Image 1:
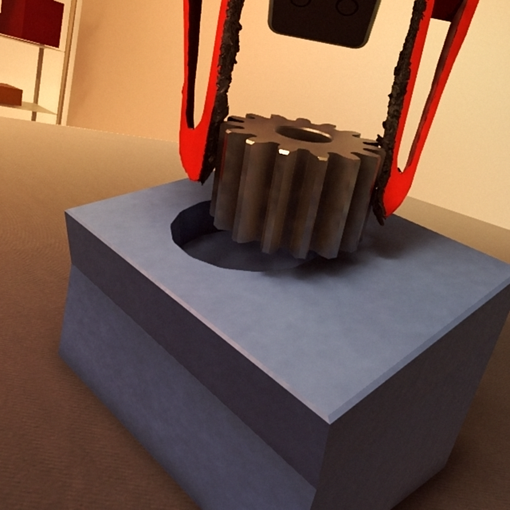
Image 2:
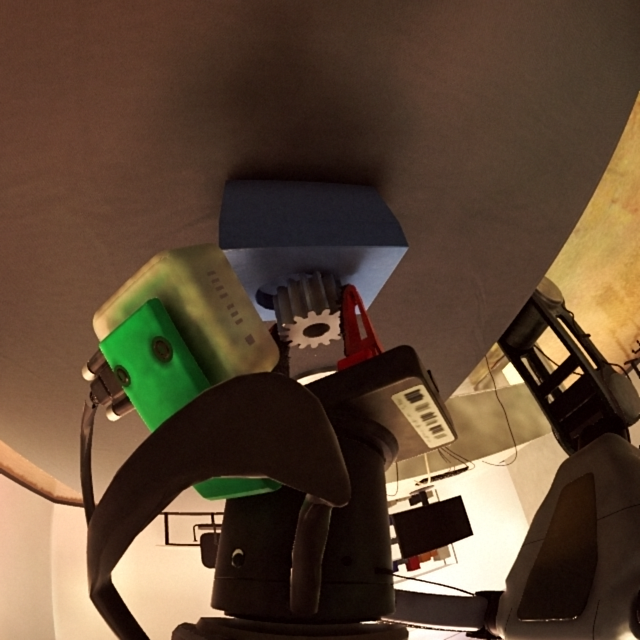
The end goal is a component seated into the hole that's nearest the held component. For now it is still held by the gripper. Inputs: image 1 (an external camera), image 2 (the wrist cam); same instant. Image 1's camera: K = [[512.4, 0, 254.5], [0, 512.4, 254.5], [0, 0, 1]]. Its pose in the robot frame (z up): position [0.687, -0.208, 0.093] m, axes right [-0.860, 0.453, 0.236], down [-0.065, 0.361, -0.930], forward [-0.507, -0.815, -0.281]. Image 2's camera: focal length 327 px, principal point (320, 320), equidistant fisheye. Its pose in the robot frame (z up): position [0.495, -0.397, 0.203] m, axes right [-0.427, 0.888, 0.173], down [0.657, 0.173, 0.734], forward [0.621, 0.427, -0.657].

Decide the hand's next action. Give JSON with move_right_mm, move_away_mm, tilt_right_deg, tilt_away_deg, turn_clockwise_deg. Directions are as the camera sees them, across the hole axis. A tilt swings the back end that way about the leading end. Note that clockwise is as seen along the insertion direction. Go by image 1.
{"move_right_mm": -10.2, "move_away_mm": 2.4, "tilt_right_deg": -5, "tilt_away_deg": -5, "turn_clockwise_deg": 0}
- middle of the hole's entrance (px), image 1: (249, 229)
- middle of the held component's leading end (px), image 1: (285, 224)
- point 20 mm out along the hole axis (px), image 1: (253, 162)
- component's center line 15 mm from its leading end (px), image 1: (296, 172)
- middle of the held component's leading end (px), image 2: (308, 294)
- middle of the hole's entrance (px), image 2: (291, 294)
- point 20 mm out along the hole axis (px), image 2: (295, 323)
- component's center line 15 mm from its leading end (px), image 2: (312, 315)
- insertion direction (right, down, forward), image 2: [-0.18, -0.89, 0.41]
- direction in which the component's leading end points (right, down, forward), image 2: [-0.20, -0.84, 0.51]
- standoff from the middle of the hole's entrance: 4 mm
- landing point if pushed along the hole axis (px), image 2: (307, 288)
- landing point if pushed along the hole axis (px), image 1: (284, 236)

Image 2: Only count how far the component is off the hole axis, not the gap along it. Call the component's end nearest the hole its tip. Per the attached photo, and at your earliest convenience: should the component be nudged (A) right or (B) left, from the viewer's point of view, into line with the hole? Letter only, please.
B

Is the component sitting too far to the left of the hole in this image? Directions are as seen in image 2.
No
